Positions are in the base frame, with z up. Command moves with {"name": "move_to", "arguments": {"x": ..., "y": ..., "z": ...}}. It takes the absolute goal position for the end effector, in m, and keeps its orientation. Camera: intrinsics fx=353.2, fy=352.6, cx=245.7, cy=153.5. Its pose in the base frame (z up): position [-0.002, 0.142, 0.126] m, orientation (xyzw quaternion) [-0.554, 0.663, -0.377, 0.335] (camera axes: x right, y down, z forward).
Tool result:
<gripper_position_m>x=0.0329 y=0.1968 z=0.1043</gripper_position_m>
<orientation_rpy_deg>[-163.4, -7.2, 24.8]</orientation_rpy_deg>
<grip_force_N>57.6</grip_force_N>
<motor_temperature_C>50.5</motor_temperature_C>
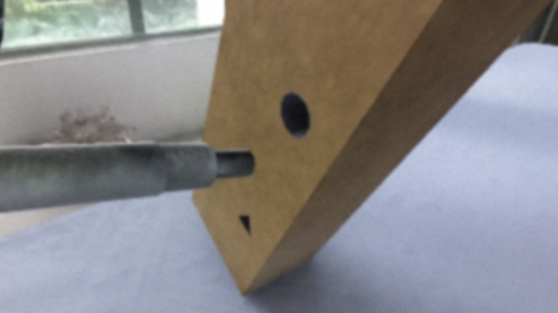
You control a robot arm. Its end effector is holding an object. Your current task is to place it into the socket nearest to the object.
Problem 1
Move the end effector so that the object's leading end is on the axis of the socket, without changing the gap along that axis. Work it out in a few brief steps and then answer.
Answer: Now at x=0.0329 y=0.1968 z=0.1043
Move by x=0.0020 y=0.0008 z=0.0067
x: 0.0329 + 0.0020 = 0.0349
y: 0.1968 + 0.0008 = 0.1976
z: 0.1043 + 0.0067 = 0.1110
Final answer: {"name": "move_to", "arguments": {"x": 0.0349, "y": 0.1976, "z": 0.1110}}
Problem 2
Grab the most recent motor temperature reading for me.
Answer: 50.5 C
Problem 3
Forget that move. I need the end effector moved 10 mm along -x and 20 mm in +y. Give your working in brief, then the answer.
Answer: Now at x=0.0329 y=0.1968 z=0.1043
Move by x=-0.0100 y=0.0200 z=0.0000
x: 0.0329 - 0.0100 = 0.0229
y: 0.1968 + 0.0200 = 0.2168
z: 0.1043 + 0.0000 = 0.1043
Final answer: {"name": "move_to", "arguments": {"x": 0.0229, "y": 0.2168, "z": 0.1043}}
